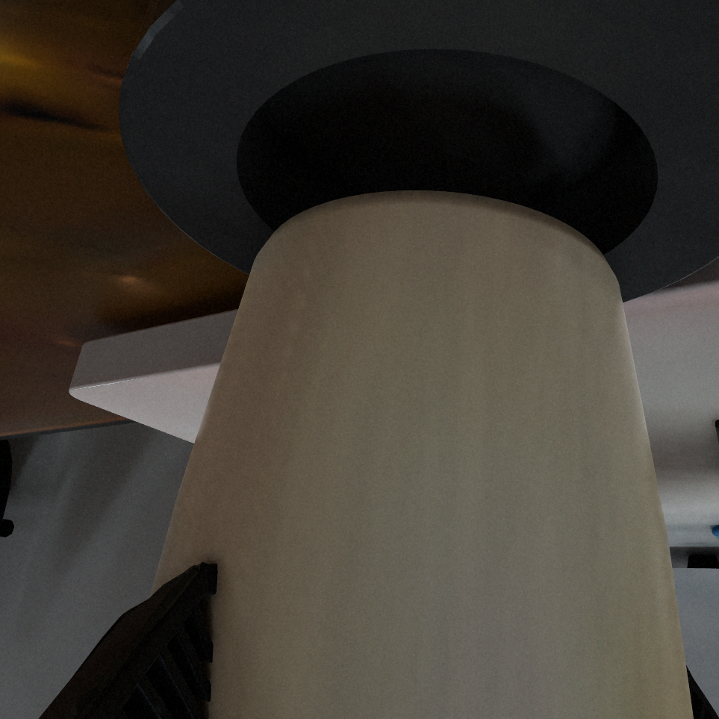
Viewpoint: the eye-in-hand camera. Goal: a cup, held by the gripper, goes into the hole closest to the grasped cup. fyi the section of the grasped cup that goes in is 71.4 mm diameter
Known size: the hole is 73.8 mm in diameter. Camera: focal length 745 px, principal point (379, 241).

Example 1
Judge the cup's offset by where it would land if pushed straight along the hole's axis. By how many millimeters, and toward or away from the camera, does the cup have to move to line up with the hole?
15 mm toward the camera.
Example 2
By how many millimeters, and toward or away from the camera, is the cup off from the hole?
15 mm away from the camera.
